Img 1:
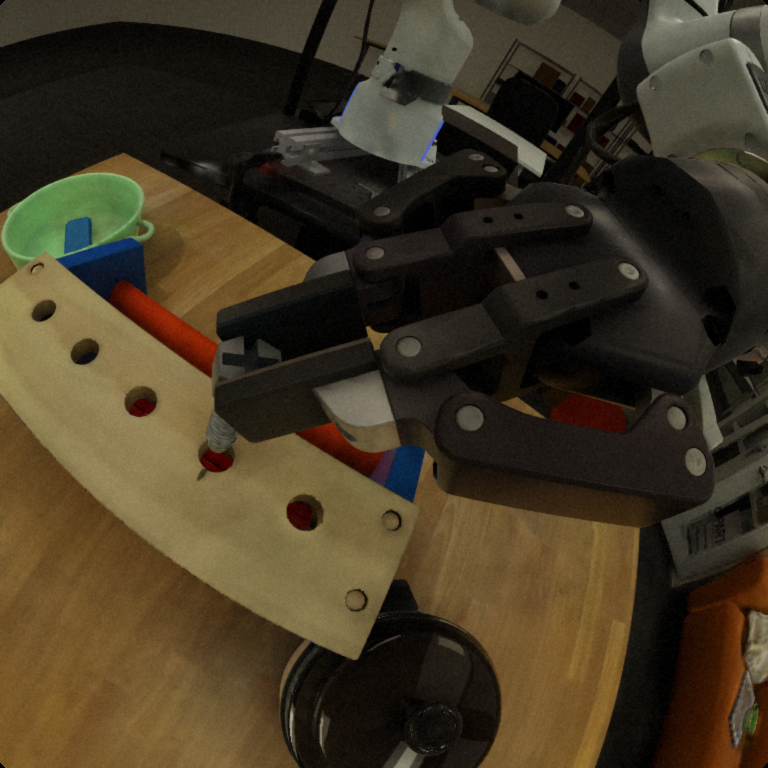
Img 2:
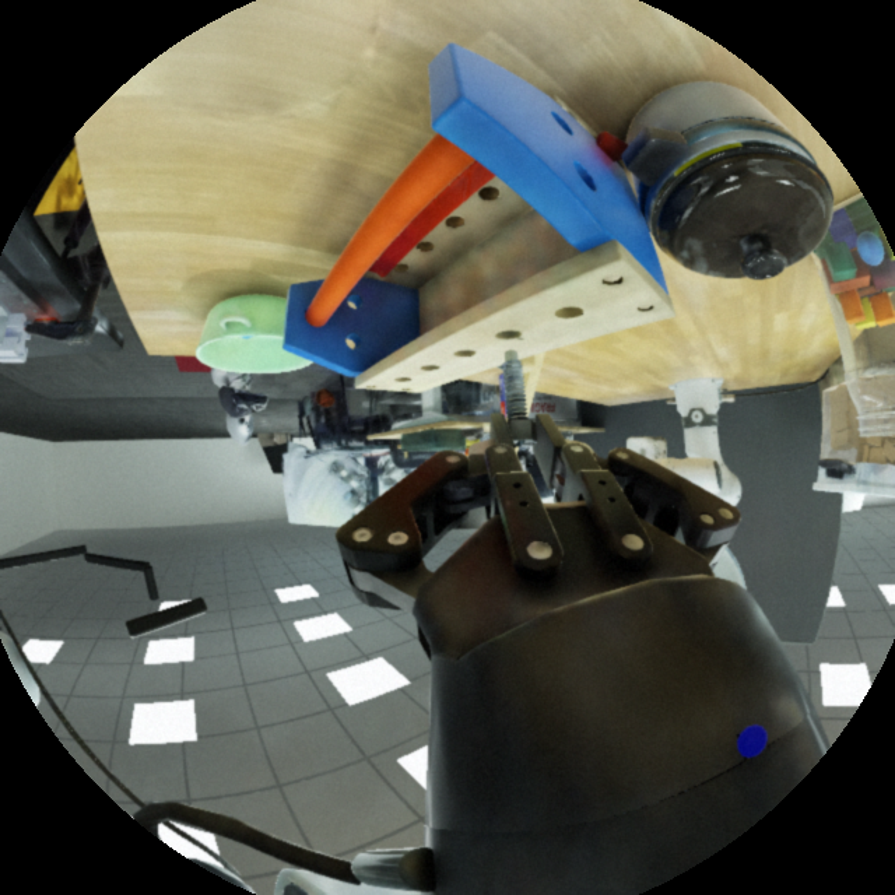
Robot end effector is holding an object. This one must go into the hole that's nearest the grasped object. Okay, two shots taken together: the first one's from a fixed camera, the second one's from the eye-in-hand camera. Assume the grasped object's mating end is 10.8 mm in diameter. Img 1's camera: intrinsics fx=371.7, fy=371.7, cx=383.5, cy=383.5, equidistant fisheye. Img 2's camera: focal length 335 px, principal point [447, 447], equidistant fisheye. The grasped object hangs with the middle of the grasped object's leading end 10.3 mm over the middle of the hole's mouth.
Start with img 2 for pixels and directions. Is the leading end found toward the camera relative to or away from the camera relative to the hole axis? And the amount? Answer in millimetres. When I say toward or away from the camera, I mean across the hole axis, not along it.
toward, 0.4 mm

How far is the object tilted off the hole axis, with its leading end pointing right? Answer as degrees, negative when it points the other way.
-1.2

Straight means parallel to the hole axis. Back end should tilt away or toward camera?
away

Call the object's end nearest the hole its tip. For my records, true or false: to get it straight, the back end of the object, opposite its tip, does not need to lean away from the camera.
False
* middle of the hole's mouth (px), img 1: [216, 454]
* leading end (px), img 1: [217, 444]
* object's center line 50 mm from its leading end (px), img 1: [250, 364]
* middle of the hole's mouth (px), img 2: [508, 335]
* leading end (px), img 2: [510, 352]
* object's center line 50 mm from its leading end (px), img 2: [519, 441]
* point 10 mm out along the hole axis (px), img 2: [510, 352]
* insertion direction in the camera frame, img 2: [-0.05, -1.00, 0.03]
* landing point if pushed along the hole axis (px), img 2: [509, 335]
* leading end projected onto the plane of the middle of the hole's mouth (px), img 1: [217, 455]
